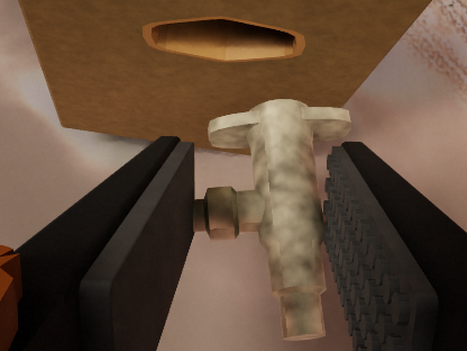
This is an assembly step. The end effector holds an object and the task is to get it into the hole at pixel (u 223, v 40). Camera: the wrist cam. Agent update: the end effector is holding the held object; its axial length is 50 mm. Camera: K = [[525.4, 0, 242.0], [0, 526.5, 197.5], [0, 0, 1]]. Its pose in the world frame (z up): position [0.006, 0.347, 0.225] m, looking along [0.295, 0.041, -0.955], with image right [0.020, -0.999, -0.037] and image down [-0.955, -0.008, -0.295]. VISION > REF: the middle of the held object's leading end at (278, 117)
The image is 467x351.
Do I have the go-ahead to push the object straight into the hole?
No. Tilt the object's tail end 9 deg left and 5 deg farther from the camera, pivoting on its leading end. Move the object 14.1 mm left and 4.6 mm closer to the camera. Then guide it straight in.
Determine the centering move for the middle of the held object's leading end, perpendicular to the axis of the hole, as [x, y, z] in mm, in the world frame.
[0.9, 13.7, 5.5]
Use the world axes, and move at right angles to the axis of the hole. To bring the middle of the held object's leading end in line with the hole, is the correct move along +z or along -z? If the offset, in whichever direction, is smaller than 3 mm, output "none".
+z
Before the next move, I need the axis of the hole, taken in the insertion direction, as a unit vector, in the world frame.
[1.00, -0.06, 0.00]
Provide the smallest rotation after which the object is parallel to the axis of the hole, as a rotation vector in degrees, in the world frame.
[0, -5, -10]
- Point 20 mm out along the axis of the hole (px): (214, 120)
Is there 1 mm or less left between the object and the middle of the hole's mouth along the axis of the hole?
No
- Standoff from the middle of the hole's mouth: 15.7 mm
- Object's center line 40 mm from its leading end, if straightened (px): (265, 291)
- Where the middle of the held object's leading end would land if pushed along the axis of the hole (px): (282, 57)
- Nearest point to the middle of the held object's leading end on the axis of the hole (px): (216, 102)
